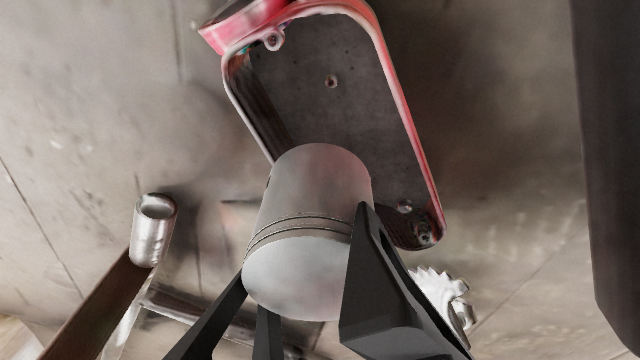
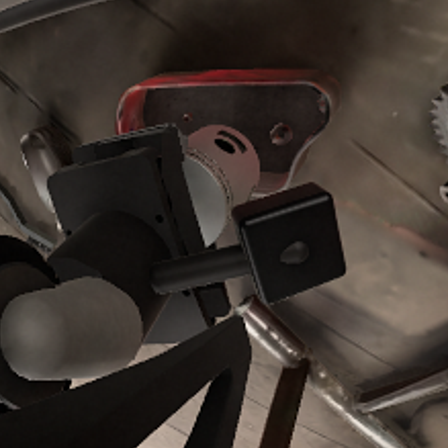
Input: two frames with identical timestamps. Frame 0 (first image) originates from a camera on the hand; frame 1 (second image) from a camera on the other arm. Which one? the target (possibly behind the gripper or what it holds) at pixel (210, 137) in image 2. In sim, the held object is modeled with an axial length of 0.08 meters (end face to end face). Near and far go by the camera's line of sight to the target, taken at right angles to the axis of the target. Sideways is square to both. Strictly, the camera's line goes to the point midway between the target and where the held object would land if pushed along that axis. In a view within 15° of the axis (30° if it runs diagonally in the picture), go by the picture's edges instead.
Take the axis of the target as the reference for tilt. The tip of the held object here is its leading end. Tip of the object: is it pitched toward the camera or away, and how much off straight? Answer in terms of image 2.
Away, 3°

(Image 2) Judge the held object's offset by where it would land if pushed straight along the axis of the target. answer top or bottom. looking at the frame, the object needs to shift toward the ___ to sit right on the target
top

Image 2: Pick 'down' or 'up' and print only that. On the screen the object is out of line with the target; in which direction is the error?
down

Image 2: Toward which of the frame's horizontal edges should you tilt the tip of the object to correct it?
Toward the top edge

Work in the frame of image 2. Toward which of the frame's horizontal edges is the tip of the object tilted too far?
Toward the bottom edge

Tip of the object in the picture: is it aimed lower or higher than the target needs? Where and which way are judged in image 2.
lower
